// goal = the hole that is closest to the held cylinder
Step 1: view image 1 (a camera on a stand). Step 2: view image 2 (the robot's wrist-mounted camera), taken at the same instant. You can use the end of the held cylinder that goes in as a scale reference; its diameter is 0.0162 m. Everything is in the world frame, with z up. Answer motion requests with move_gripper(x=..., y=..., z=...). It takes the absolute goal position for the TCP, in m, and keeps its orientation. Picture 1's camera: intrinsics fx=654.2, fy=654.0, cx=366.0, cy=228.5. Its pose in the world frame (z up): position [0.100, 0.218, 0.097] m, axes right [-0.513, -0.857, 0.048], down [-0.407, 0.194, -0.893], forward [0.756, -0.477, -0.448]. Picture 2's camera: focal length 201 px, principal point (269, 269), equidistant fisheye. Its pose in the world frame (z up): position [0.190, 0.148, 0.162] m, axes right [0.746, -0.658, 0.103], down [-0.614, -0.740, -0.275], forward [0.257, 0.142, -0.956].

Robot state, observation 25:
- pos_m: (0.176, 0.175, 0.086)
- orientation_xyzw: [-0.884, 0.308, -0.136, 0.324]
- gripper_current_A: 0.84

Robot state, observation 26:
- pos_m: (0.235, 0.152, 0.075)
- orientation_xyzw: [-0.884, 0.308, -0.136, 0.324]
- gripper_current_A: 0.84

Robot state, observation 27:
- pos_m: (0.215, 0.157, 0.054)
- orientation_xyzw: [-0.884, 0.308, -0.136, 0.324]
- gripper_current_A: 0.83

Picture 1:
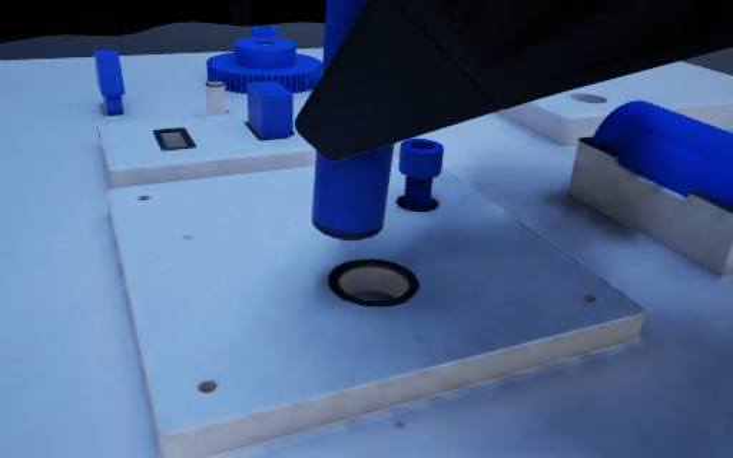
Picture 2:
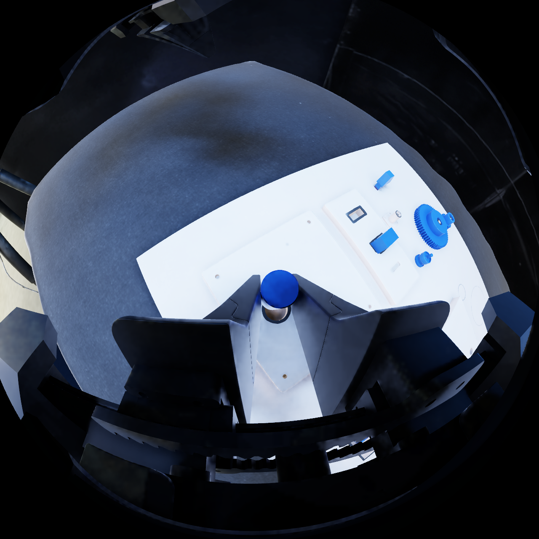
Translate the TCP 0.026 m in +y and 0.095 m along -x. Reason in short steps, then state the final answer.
Now at (0.215, 0.157, 0.054)
Move by (-0.095, 0.026, 0.000)
x: 0.215 - 0.095 = 0.120
y: 0.157 + 0.026 = 0.183
z: 0.054 + 0.000 = 0.054
So: move_gripper(x=0.120, y=0.183, z=0.054)
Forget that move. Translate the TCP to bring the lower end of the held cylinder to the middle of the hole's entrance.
move_gripper(x=0.215, y=0.149, z=0.037)
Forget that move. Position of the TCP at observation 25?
(0.176, 0.175, 0.086)
